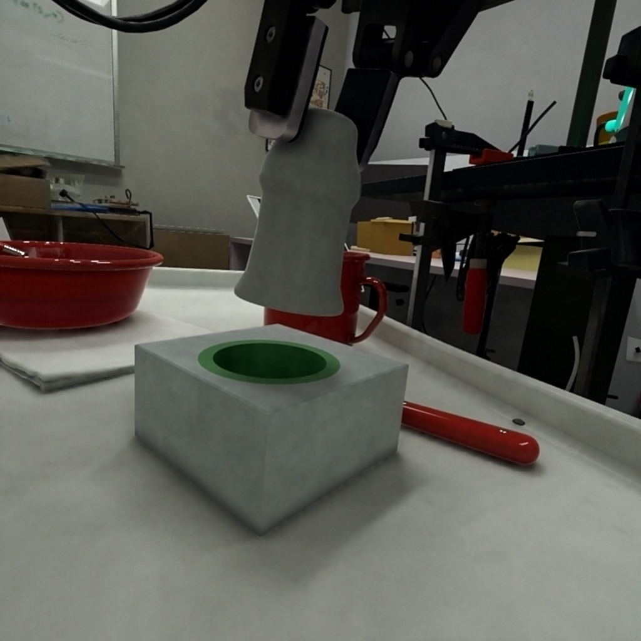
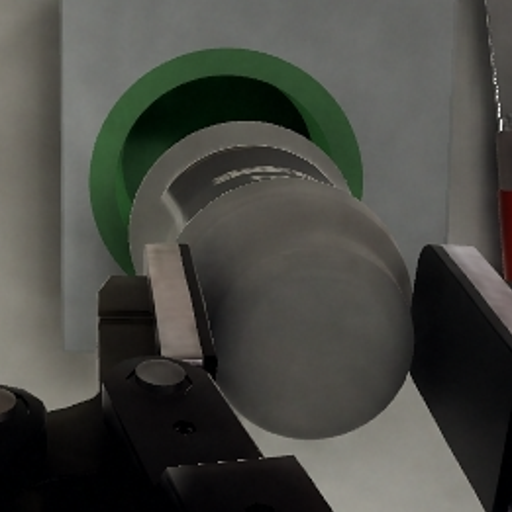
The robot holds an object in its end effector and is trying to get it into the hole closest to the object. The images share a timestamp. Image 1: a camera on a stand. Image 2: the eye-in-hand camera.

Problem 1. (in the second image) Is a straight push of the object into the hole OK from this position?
Not yet. Swing the object's tail end 5 deg left and 3 deg up in the image, pivoting on its leading end. Shift the object 2 mm left and 6 mm up in the image. Then push it straight in.
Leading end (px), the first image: [288, 302]
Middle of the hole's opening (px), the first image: [270, 358]
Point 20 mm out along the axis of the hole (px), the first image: [273, 312]
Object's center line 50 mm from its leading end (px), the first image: [311, 175]
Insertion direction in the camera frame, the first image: [-0.09, 0.97, 0.21]
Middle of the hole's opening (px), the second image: [224, 183]
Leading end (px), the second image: [241, 231]
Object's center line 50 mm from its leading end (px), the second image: [288, 307]
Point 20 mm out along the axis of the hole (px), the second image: [228, 197]
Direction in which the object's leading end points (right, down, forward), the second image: [0.03, -0.20, 0.98]
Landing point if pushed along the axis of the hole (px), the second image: [234, 211]
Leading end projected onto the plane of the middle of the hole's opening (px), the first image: [284, 361]
